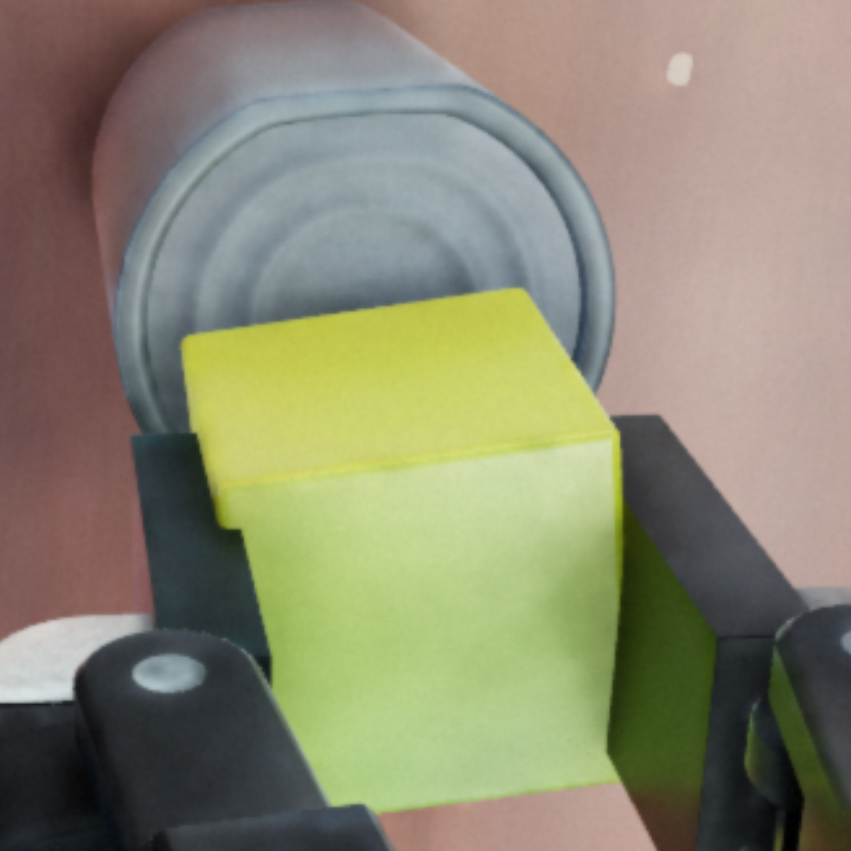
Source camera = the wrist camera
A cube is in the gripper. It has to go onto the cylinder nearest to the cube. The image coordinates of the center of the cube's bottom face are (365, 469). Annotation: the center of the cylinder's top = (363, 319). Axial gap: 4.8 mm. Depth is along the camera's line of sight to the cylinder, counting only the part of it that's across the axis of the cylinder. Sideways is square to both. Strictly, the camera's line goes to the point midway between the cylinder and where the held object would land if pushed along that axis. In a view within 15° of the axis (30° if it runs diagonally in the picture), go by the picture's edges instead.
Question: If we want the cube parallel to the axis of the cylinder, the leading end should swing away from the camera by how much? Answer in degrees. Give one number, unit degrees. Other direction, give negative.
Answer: 7
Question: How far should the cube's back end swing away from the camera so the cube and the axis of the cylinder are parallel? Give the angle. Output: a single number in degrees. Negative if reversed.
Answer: -7
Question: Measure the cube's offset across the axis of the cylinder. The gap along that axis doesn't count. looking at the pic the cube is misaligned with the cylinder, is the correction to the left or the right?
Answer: to the right
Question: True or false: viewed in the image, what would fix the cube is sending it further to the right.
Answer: True
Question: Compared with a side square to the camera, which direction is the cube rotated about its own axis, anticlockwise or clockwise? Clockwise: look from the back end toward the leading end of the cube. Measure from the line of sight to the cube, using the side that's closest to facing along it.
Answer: Clockwise
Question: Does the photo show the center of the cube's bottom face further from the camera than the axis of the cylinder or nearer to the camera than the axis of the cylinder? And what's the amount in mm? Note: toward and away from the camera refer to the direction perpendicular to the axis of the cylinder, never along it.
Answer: Further, 11 mm
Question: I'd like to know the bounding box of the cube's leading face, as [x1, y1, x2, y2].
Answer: [178, 282, 541, 641]
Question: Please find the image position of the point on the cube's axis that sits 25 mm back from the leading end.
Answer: (421, 615)
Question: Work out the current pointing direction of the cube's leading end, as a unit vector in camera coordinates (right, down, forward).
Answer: [0.00, -0.43, 0.90]
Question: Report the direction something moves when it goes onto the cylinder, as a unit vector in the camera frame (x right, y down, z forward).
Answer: [0.02, -0.31, 0.95]
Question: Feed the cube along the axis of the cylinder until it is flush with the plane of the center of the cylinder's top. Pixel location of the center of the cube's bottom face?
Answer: (356, 451)
